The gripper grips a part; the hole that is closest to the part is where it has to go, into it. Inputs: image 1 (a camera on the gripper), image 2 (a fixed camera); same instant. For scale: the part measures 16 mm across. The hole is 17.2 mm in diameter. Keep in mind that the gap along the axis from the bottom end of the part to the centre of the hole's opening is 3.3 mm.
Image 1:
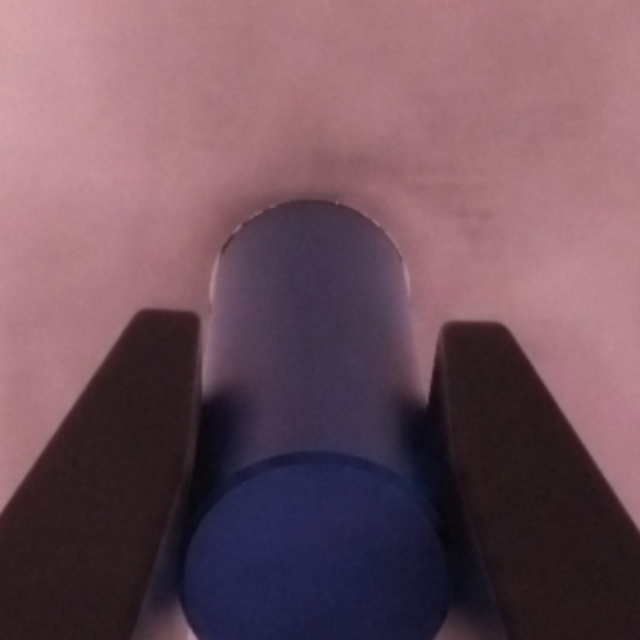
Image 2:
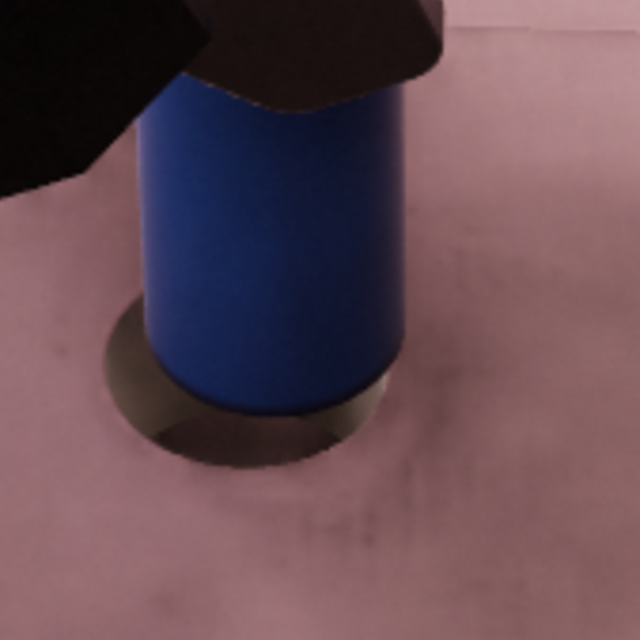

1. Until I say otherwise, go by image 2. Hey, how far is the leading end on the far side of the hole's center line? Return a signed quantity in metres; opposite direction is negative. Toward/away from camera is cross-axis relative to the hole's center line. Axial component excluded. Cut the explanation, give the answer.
0.0000
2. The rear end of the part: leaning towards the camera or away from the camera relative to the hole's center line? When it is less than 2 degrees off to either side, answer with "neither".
neither
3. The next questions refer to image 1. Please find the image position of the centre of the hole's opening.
(309, 298)
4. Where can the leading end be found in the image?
(310, 290)
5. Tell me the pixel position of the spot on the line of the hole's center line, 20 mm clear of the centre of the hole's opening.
(308, 380)
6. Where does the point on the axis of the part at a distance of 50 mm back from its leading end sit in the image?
(315, 580)
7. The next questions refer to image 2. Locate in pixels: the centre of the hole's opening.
(246, 362)
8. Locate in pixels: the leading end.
(276, 326)
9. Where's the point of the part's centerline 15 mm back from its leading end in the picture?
(271, 155)
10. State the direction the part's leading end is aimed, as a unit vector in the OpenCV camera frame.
[0.01, 0.68, 0.73]
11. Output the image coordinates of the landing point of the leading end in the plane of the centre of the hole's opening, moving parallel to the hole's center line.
(275, 362)
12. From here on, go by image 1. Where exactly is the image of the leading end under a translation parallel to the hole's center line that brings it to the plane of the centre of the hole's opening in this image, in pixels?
(310, 278)
